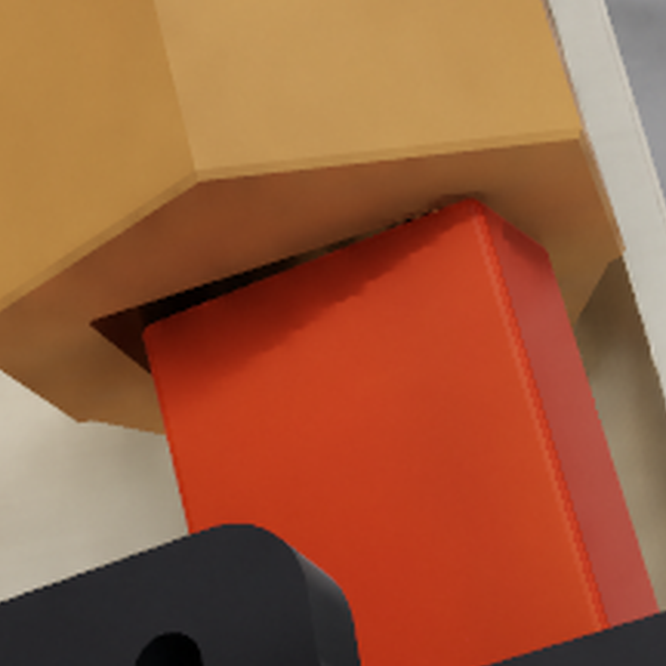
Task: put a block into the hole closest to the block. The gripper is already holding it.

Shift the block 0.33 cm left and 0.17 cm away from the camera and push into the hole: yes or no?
No. Turn the block 11 deg clockwise, as seen from its tail end. Then make that move, and slide it straight in.
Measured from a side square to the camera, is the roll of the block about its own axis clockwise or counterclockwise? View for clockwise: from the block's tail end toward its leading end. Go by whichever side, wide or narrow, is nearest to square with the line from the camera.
Counterclockwise
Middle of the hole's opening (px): (300, 296)
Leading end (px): (343, 284)
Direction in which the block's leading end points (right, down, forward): [-0.20, -0.91, 0.36]
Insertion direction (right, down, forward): [-0.19, -0.91, 0.37]
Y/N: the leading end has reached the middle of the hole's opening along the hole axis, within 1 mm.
Yes
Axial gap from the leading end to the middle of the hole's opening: 0.06 cm
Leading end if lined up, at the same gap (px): (302, 303)
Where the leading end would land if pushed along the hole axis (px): (341, 278)
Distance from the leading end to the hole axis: 0.37 cm
